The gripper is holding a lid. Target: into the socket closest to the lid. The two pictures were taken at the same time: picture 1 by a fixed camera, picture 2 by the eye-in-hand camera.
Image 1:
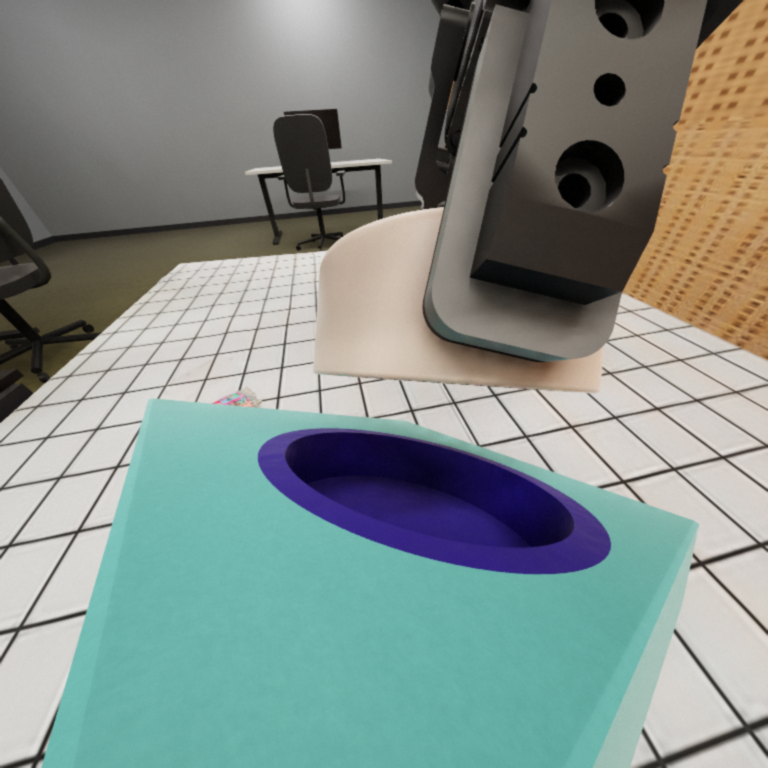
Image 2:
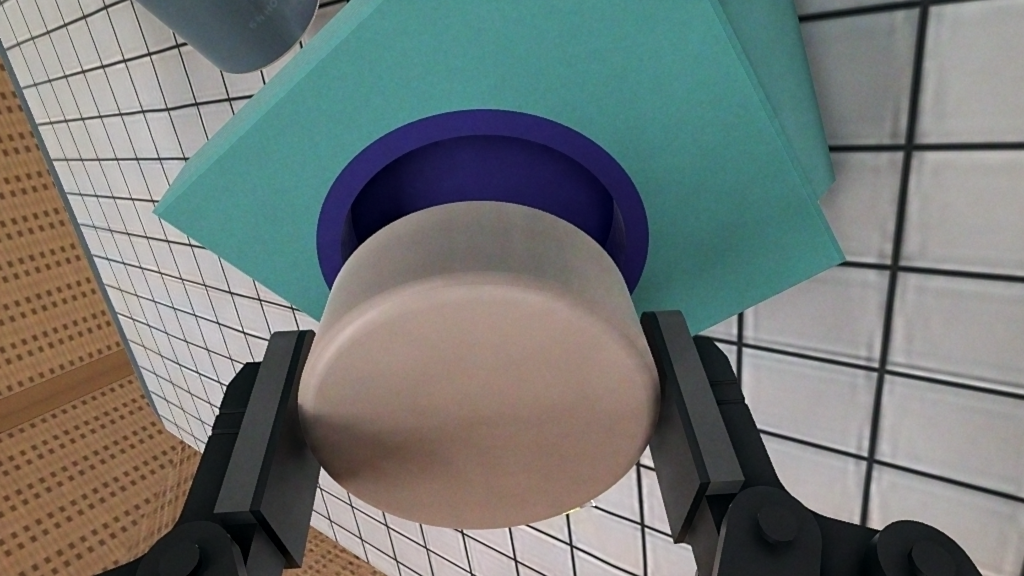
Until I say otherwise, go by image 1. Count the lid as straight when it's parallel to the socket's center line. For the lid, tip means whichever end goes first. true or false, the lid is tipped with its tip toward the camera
false

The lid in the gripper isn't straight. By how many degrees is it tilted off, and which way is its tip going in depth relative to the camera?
1.6°, tip away from the camera

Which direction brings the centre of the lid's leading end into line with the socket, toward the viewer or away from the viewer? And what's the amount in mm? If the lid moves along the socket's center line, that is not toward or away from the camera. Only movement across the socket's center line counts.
1 mm away

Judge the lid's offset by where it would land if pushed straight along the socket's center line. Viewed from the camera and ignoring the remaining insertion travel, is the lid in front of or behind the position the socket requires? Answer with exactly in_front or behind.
in_front

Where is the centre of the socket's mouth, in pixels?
(420, 466)

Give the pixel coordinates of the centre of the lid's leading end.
(441, 383)

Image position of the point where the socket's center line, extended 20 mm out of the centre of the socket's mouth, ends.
(435, 391)

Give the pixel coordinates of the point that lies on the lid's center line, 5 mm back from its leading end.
(443, 363)

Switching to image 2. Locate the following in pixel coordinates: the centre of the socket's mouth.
(485, 263)

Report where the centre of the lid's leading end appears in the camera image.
(481, 335)

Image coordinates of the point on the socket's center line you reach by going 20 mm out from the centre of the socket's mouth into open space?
(487, 323)

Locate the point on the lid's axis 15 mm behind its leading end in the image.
(482, 385)

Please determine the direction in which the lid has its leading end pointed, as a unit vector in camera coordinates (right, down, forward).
[-0.05, -0.58, 0.81]

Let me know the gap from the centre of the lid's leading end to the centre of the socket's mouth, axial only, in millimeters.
22

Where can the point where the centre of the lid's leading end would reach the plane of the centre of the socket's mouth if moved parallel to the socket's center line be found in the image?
(480, 266)

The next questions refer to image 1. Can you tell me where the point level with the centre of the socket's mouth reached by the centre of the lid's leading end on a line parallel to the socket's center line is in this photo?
(424, 469)
